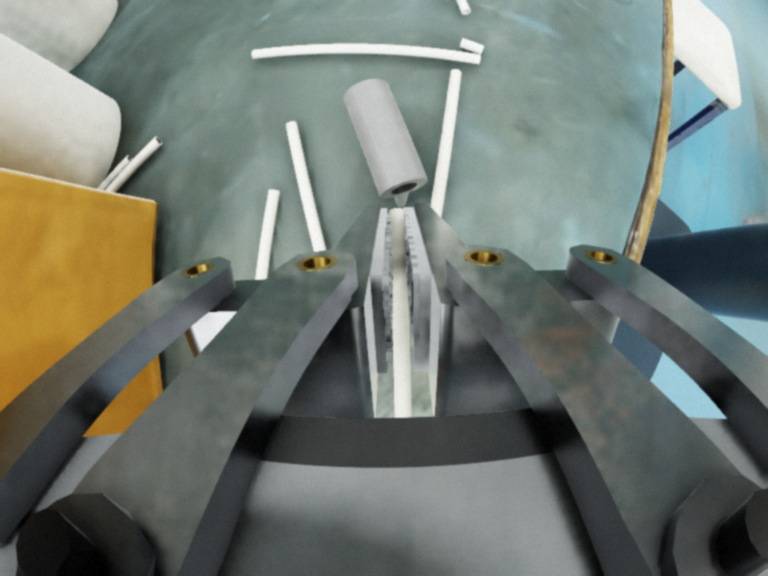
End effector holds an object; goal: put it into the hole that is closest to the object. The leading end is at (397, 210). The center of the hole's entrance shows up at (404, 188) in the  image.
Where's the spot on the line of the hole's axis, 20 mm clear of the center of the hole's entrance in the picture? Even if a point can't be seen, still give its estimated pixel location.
(424, 243)
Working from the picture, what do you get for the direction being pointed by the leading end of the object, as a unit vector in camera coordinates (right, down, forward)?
[-0.03, -0.99, 0.11]
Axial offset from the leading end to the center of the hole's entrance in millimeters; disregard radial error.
6.9 mm
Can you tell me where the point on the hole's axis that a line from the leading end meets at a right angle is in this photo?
(410, 207)
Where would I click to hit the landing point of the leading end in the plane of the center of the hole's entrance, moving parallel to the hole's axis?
(390, 191)
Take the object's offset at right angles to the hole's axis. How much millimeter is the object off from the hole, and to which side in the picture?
4.7 mm to the left
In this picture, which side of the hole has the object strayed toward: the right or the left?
It has strayed toward the left.
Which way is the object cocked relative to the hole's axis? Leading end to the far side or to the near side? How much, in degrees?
10° to the far side
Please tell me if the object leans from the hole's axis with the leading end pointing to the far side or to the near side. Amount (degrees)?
10° to the far side
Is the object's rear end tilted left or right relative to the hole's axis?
Left
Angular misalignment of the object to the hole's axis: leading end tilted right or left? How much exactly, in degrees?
16° right
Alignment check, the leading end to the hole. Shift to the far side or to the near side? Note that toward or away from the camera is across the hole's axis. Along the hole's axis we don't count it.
Far side
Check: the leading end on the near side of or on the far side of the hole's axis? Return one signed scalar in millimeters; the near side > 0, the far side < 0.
+2.3
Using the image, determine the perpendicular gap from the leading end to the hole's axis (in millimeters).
5.3
